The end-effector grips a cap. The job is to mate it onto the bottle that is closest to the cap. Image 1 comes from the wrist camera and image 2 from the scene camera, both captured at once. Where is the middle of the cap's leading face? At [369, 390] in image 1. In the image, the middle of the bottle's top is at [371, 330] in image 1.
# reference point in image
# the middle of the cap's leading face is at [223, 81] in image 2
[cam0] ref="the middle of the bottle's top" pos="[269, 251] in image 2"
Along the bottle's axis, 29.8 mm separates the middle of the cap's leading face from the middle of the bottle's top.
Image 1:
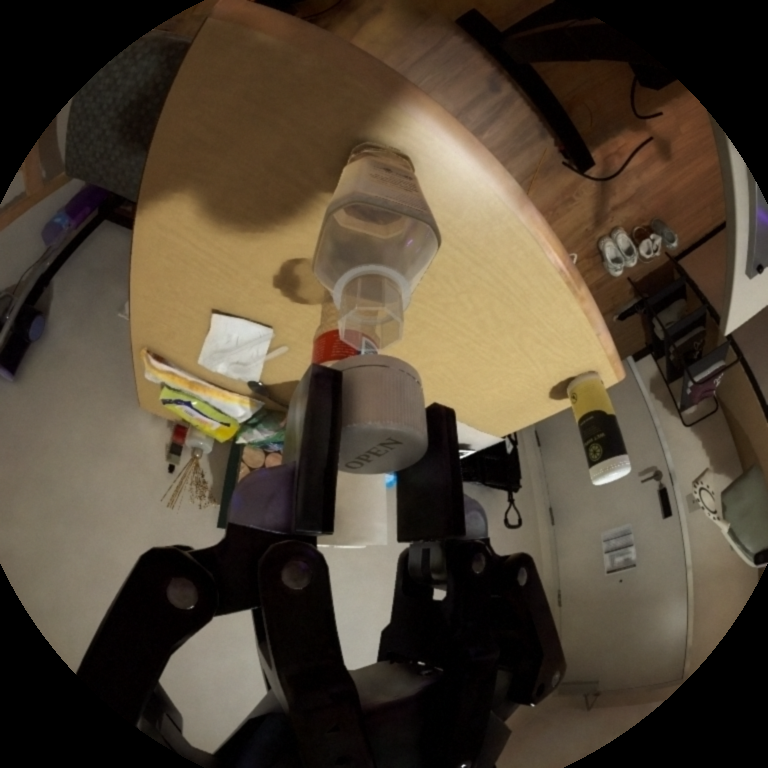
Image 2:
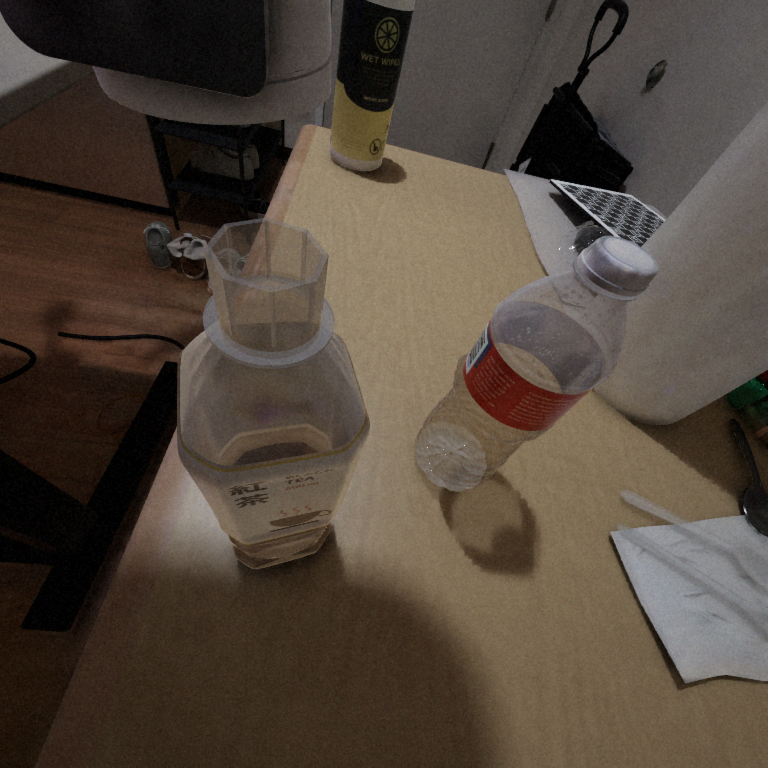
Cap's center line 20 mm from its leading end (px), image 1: [371, 451]
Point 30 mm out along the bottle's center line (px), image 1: [369, 400]
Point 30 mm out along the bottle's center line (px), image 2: [261, 81]
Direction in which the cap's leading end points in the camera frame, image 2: [-0.11, 0.56, 0.82]
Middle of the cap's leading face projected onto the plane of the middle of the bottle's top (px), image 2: [242, 256]
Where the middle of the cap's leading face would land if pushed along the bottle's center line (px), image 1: [371, 319]
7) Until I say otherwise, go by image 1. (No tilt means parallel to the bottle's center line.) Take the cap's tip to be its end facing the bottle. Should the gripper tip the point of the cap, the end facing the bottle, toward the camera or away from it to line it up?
Toward the camera
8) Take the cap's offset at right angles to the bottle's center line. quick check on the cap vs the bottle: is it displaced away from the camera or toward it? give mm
toward the camera, 5.7 mm
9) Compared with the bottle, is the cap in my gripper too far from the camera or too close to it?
It's too close to the camera.
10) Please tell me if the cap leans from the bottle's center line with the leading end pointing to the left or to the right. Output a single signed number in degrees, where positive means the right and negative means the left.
-2.5
